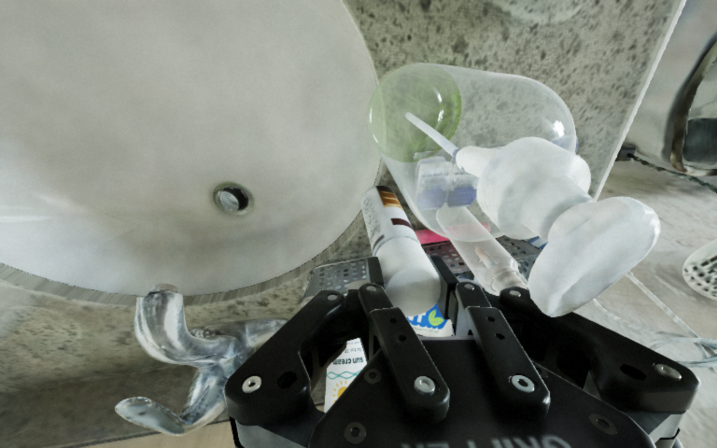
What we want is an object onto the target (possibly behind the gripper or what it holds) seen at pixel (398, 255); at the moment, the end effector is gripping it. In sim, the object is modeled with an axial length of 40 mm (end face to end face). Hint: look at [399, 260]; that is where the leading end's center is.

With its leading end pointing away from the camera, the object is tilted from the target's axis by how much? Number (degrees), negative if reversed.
17
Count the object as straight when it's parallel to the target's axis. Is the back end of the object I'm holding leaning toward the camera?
Yes.
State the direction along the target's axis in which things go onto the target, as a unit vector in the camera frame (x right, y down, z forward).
[-0.11, -0.55, 0.83]
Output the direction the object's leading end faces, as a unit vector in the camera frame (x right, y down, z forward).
[-0.01, -0.30, 0.96]
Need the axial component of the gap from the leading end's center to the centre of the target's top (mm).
5.4
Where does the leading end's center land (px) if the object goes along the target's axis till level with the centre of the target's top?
[397, 255]
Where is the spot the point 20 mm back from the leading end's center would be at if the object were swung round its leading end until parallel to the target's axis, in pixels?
[407, 281]
